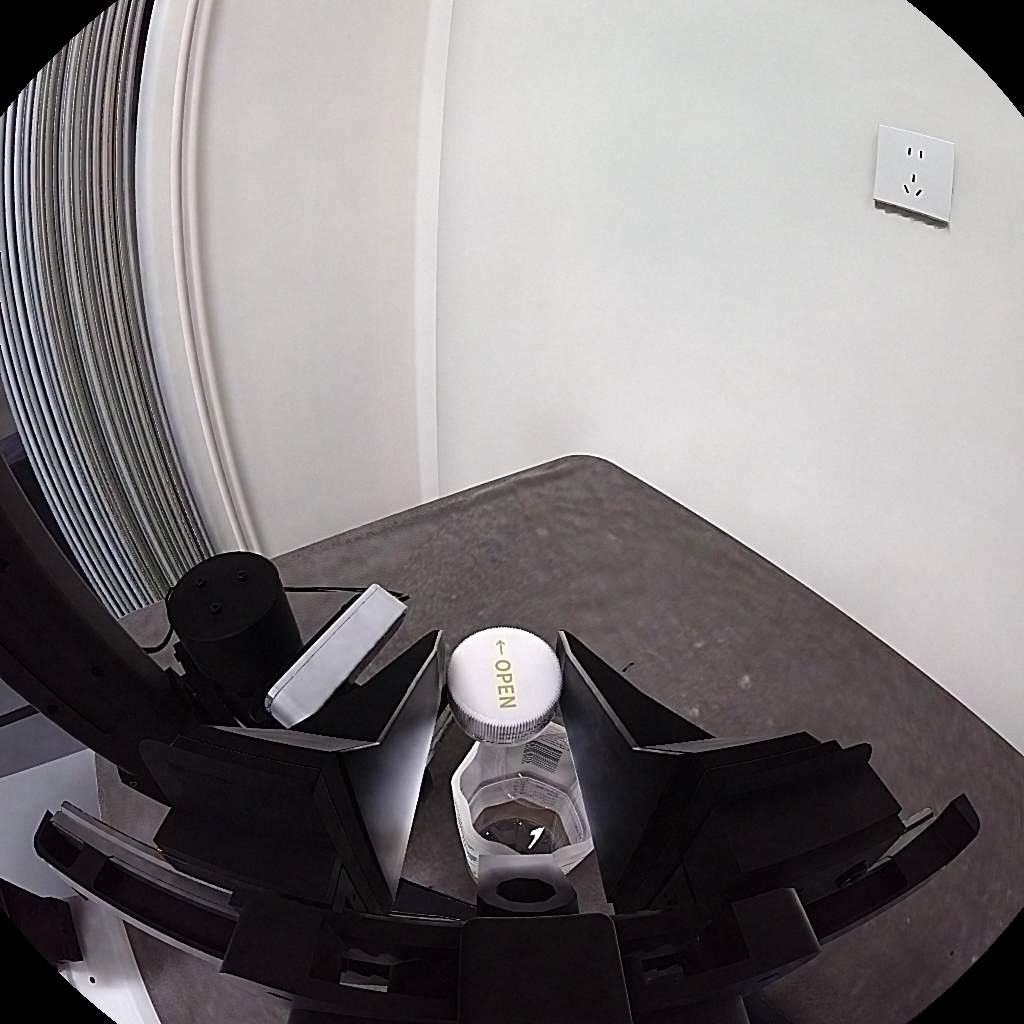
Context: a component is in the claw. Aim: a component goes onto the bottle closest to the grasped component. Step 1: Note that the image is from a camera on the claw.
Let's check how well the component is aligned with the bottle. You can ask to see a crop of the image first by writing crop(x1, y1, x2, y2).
crop(340, 590, 590, 840)
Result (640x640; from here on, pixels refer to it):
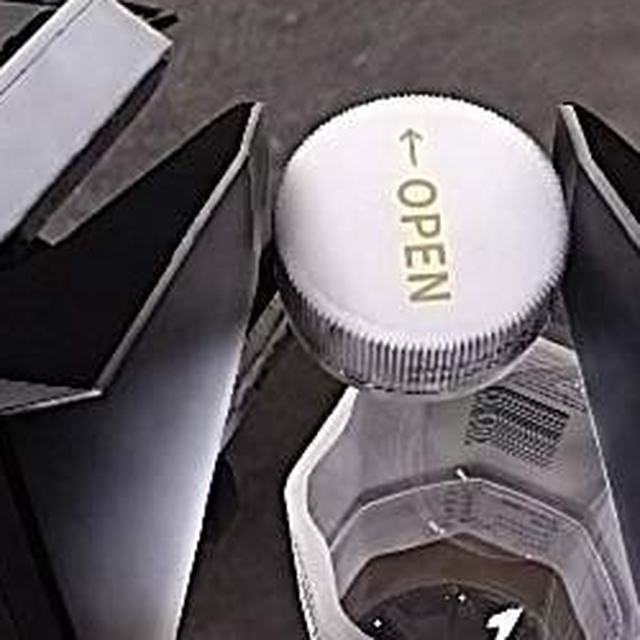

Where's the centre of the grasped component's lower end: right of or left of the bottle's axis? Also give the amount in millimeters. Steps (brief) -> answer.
Bottom at (416, 278), bottle at (530, 405)
Gap along the axis ≈ 17.3 mm
Pushed straight on, it lands at (412, 348)
Its miss has a component of 124.6 px left
Scale that way ≈ 8.4 px/mm
Offset = 124.6 / 8.4 = 14.8 mm
Answer: left, 14.8 mm

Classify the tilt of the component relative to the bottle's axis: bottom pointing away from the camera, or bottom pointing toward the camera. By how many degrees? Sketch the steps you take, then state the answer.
If it were straight, the component would be seen about 31° from end-on
It's seen about 26° from end-on
Its back end leans 31 - 26 = 5° toward the camera, so its bottom points away from the camera
Answer: away, 5°

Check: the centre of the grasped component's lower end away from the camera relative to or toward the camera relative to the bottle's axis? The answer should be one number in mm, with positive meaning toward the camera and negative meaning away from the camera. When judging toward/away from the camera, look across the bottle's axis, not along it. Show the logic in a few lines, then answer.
Bottom at (416, 278), bottle at (530, 405)
Gap along the axis ≈ 17.3 mm
Pushed straight on, it lands at (412, 348)
Its miss has a component of 40.7 px away from the camera
Scale that way ≈ 7.25 px/mm
Offset = 40.7 / 7.25 = 5.6 mm
Answer: -5.6
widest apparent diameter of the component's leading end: 274 px
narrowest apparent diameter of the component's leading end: 237 px
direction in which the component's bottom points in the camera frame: [-0.06, 0.77, 0.64]
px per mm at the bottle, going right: 8.5
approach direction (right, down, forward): [-0.04, 0.82, 0.58]
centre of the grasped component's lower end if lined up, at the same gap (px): (547, 340)
